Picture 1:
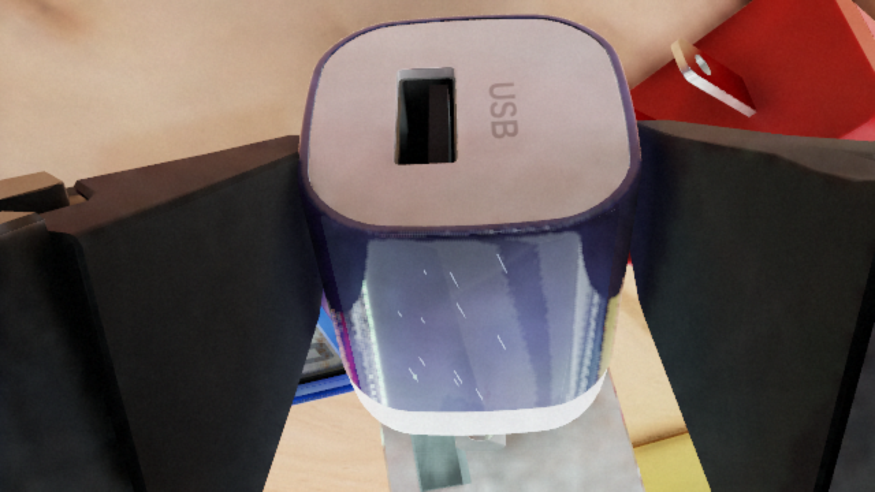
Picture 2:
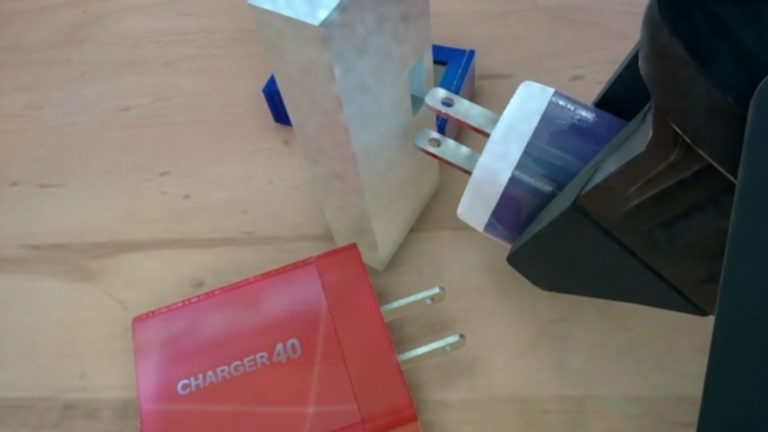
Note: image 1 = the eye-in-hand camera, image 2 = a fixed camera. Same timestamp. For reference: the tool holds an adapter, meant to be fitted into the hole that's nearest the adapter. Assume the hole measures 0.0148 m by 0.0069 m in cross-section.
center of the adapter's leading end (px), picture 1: [479, 403]
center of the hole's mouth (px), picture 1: [436, 433]
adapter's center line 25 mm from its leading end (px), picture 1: [474, 288]
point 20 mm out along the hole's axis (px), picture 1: [439, 380]
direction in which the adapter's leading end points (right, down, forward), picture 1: [0.06, 0.65, 0.76]
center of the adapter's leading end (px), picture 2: [421, 116]
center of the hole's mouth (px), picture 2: [418, 87]
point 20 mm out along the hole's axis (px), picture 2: [498, 115]
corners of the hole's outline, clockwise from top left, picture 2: [423, 52], [427, 99], [412, 119], [407, 73]
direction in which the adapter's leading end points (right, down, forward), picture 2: [-0.88, -0.45, 0.16]
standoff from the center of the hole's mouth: 4.2 mm
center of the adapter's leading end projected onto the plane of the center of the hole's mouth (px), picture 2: [405, 110]
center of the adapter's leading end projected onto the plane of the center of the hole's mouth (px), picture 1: [477, 414]

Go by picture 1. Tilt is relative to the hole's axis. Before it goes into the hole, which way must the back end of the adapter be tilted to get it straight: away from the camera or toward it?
The back end must be tilted 10.5° toward the camera.

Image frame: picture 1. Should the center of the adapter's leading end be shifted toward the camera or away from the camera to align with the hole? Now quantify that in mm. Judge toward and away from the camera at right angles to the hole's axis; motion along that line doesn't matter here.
toward, 3.5 mm

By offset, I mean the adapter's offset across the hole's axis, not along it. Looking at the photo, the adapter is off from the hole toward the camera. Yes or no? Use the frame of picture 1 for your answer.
No

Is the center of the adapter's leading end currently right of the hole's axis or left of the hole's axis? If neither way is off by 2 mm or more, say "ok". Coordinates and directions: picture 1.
right

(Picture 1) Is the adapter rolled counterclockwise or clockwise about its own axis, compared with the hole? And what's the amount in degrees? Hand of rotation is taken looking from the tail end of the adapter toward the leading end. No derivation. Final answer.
clockwise, 10.0 degrees

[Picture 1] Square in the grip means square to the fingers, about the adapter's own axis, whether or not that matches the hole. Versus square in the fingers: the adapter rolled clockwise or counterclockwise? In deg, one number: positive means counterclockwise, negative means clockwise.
-0.1

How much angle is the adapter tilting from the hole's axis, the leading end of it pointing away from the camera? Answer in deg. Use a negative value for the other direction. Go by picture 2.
-10.9

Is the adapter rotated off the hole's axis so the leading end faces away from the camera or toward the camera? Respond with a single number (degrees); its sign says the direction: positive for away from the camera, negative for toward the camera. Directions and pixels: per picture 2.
-10.9

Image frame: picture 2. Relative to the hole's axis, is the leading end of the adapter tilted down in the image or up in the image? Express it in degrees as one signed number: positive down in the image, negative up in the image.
-5.3

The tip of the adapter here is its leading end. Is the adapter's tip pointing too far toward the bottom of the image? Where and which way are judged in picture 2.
No

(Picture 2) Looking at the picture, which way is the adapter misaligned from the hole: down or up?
Down

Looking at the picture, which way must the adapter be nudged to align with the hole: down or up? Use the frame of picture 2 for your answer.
Up
